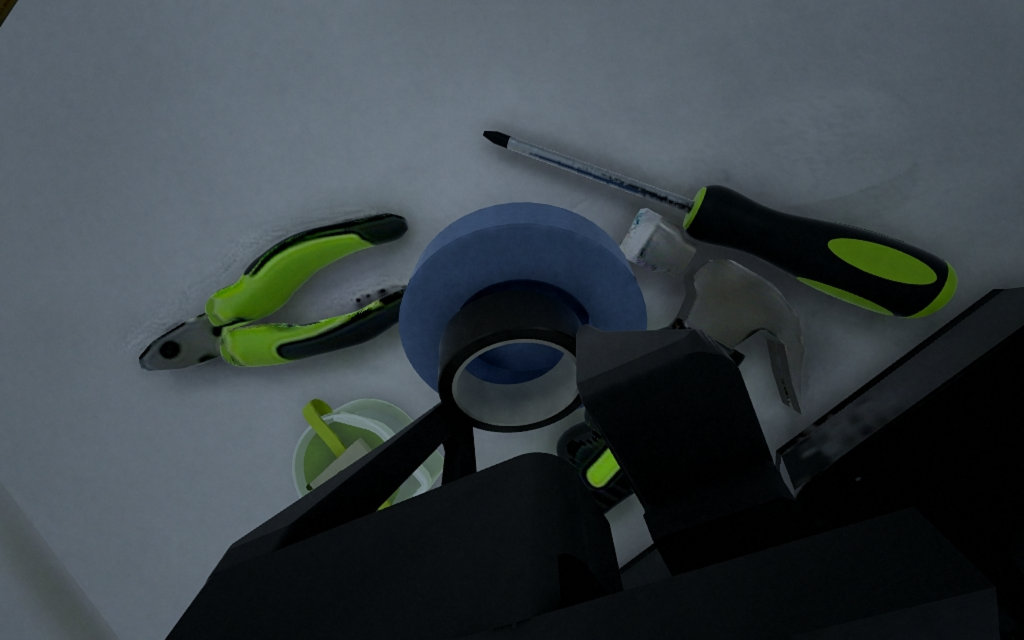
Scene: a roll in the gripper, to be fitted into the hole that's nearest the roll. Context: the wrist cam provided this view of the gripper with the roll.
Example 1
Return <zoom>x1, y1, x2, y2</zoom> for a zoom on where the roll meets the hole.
<zoom>320, 250, 630, 560</zoom>
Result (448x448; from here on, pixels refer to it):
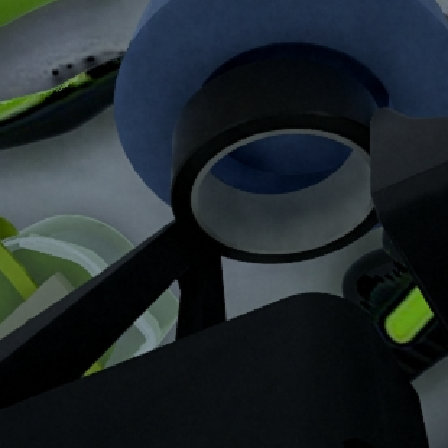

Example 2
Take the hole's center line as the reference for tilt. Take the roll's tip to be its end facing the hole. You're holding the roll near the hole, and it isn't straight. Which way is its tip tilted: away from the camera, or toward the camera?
toward

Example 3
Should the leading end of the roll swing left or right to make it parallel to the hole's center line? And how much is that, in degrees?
6.7 deg right

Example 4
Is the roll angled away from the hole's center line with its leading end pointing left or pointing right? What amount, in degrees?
6.7 deg left

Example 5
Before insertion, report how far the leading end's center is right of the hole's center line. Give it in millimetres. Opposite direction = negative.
-4

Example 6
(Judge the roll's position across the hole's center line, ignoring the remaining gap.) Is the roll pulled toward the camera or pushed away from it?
pulled

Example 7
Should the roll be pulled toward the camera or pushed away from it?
pushed

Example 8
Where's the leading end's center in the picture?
x=278, y=141

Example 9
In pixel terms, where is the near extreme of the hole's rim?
x=293, y=42

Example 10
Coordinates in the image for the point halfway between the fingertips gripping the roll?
x=292, y=184

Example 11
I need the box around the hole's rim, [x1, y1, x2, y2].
[190, 42, 394, 201]

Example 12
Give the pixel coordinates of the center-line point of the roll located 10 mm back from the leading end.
x=282, y=171

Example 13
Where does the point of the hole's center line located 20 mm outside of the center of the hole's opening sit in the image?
x=292, y=185

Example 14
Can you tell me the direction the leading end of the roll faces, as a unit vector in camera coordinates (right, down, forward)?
[-0.10, -0.65, 0.76]

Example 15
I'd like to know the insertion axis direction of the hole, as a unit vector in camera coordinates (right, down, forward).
[0.02, -0.59, 0.81]

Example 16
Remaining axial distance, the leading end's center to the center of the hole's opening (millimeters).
6 mm

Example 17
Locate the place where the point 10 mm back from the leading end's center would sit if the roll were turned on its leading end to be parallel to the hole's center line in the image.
x=277, y=169
